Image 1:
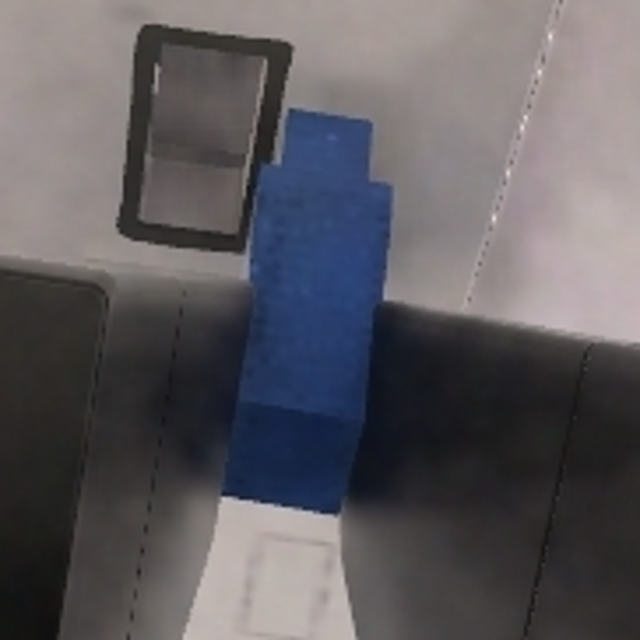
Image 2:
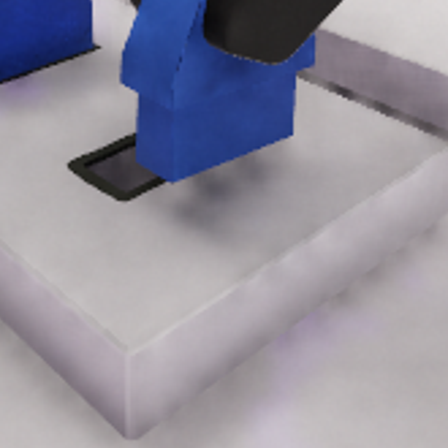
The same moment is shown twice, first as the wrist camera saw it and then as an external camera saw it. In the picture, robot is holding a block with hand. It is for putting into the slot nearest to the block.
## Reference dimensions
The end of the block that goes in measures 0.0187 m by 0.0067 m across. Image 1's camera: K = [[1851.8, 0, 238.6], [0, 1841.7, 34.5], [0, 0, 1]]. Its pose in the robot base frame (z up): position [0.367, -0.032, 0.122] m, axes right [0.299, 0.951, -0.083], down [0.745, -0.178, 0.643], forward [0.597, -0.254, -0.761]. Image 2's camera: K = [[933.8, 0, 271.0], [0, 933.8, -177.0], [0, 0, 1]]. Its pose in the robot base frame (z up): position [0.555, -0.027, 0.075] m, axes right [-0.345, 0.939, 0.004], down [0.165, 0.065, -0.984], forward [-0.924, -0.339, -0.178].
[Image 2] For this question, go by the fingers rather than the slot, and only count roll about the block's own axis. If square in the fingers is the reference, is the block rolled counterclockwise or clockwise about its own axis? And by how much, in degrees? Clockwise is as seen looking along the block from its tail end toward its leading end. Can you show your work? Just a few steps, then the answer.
Across its leading end, its midline runs from [152, 172] to [274, 125]
Square in the fingers, that would run from [152, 172] to [274, 125]
So it's rolled about 0°
So: 0°
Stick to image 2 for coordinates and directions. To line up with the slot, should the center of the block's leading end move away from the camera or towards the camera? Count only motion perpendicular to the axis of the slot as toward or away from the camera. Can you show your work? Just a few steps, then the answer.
Image 2: leading end at [217, 147], slot at [172, 145]
Image 1: leading end at [310, 205], slot at [200, 146]
Let g be the gap along the axis, d the offset away from image 2's camera, and s the offset to the right in image 2
s ≈ 5.2 mm
In image 2 it looks -0.5 mm out along the axis: 0.87 g + 0.49 d - 0.01 s = -0.5
In image 1 it looks 3.4 mm out along the axis: 0.7 g - 0.47 d - 0.55 s = 3.4
Solving: g = 3.8 mm, d = -7.7 mm
So: Away
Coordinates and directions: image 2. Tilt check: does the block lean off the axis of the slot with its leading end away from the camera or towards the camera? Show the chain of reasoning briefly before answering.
Leading end at [217, 147]
10 mm back along its center line: [221, 63]
If it were straight, that would be at [216, 65]
The difference has a component of 2.4 px away from the camera
At about 3.84 px/mm, that's 2.4 / 3.84 = 0.6 mm
Its tail end leans asin(0.6 / 10) = 3° that way, so its leading end points towards the camera
So: Towards
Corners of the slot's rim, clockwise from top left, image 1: [158, 41], [270, 57], [238, 242], [136, 227]
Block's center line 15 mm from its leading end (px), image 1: [299, 341]
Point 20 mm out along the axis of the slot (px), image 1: [172, 338]
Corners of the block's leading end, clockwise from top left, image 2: [133, 161], [255, 116], [294, 135], [171, 184]
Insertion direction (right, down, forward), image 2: [0.00, 0.98, 0.18]
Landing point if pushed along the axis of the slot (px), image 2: [217, 178]
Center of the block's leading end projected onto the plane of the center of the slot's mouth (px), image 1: [313, 172]
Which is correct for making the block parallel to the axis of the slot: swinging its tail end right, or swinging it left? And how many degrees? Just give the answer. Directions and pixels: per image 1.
0°
